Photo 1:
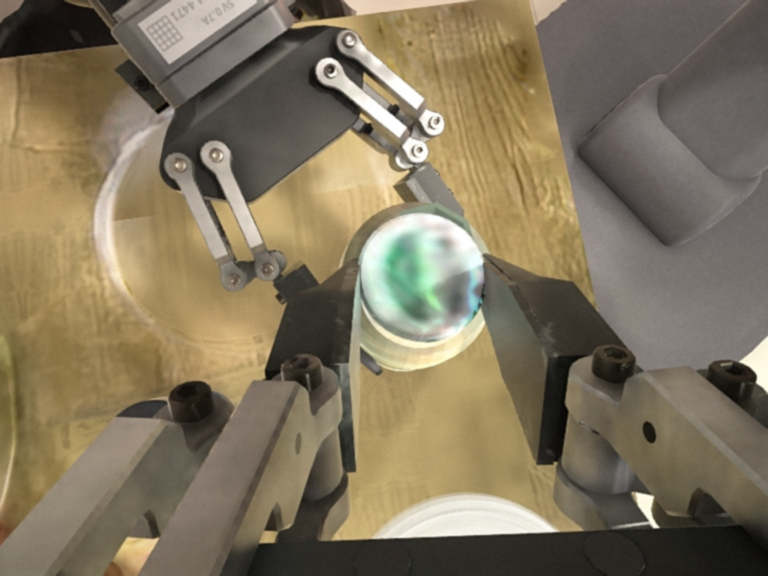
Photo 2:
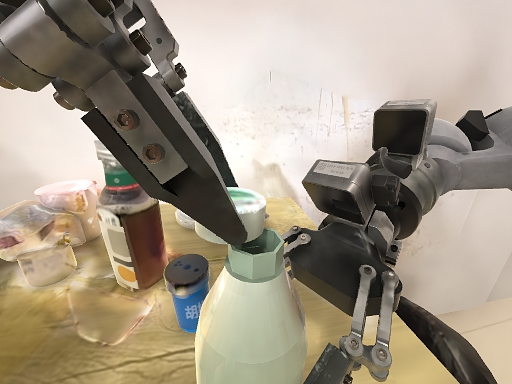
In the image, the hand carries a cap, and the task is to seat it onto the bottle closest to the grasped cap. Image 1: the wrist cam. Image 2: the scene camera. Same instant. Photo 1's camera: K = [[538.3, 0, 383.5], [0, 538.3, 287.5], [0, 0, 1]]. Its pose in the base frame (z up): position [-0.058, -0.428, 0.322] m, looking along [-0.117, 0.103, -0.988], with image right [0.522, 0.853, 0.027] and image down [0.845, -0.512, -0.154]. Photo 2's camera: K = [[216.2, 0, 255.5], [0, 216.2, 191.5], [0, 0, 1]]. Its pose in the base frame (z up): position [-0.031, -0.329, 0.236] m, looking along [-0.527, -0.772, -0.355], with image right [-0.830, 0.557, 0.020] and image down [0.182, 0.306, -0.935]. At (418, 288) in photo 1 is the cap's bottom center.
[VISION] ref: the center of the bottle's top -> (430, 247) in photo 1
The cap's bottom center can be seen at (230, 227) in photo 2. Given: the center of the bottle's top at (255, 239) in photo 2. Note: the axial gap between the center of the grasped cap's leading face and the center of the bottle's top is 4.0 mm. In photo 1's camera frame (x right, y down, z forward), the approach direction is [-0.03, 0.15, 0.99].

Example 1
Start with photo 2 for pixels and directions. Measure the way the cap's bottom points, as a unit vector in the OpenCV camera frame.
[-0.07, 0.94, 0.33]
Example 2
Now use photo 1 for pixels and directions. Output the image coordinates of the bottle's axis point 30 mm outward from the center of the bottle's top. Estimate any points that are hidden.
(446, 215)
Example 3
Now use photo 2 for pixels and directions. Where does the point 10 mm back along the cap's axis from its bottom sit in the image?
(230, 206)
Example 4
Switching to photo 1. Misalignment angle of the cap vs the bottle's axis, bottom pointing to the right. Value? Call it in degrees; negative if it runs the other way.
1
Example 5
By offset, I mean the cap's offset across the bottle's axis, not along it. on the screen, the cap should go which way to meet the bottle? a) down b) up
b
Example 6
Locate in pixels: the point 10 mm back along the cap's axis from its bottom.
(421, 279)
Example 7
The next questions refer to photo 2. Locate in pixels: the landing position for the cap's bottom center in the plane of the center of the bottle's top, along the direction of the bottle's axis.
(230, 234)
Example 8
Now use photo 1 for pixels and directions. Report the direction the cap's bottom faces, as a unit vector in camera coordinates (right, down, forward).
[0.00, 0.21, 0.98]
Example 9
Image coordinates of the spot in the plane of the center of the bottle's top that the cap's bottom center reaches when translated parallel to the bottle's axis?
(417, 290)
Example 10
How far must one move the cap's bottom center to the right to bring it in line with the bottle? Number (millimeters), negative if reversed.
4
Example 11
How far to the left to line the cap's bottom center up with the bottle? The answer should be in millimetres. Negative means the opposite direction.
-4
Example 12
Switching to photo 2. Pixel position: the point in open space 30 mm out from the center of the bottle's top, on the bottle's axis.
(257, 174)
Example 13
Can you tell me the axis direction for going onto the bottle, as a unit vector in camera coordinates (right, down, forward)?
[-0.02, 0.93, 0.36]
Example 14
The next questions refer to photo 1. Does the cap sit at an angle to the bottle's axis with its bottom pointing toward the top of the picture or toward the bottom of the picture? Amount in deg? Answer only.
3 degrees down
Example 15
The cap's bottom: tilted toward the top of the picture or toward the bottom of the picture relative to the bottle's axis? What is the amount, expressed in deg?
3 degrees down
